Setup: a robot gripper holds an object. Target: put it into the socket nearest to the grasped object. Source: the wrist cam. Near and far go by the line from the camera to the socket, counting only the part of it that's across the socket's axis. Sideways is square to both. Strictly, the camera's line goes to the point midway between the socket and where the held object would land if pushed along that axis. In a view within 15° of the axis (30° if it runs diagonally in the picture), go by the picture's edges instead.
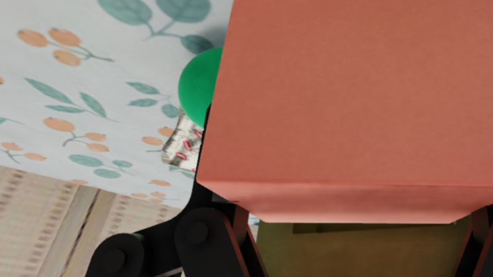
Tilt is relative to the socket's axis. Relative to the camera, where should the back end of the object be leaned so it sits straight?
Away from the camera
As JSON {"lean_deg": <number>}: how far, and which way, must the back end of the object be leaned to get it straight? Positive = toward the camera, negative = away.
{"lean_deg": -13.9}
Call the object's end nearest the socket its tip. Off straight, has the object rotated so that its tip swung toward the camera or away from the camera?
Away from the camera
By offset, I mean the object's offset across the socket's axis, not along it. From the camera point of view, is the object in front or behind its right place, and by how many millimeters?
In front, 3.6 mm
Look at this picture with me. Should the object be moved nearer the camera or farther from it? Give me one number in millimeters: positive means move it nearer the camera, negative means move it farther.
-3.6 mm
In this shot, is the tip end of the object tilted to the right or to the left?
It's tilted to the left.
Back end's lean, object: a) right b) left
a
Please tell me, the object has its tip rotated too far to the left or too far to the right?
Too far to the left.
